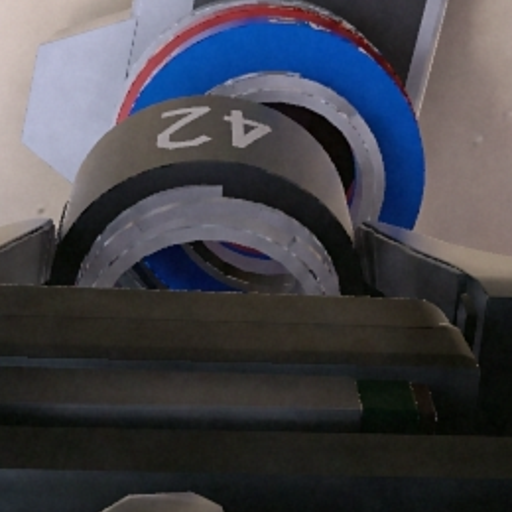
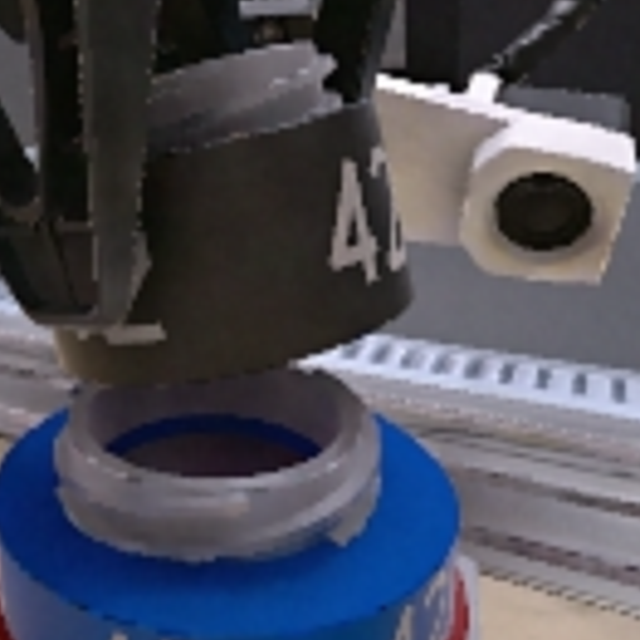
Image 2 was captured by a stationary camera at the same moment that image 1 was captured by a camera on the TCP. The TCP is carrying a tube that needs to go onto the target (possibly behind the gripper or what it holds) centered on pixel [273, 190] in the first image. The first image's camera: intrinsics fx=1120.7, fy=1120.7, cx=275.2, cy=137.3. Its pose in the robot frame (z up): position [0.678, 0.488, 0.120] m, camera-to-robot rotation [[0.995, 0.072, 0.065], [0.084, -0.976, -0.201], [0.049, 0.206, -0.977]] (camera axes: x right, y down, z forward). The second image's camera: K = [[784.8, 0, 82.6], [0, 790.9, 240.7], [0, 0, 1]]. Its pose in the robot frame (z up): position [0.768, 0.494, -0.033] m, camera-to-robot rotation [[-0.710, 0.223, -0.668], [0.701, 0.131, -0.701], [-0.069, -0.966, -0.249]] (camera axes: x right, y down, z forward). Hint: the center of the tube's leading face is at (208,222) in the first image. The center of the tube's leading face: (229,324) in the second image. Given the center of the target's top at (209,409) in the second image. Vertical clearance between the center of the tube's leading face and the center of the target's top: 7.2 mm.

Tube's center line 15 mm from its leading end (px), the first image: (207,265)
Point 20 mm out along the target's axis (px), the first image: (279,220)
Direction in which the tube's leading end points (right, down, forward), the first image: [-0.05, -0.42, 0.91]
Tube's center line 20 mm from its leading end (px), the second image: (198,187)
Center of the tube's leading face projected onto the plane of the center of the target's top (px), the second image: (230,370)
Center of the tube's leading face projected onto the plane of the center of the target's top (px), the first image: (208,211)
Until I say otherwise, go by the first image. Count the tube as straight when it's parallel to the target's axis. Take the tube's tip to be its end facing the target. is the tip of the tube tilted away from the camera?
no
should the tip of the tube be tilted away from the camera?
yes
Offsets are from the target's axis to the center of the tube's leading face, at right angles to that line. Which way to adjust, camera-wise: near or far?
Near.
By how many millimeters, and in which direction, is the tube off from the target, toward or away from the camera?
3.2 mm away from the camera
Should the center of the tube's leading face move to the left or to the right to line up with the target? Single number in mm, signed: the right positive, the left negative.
12.3
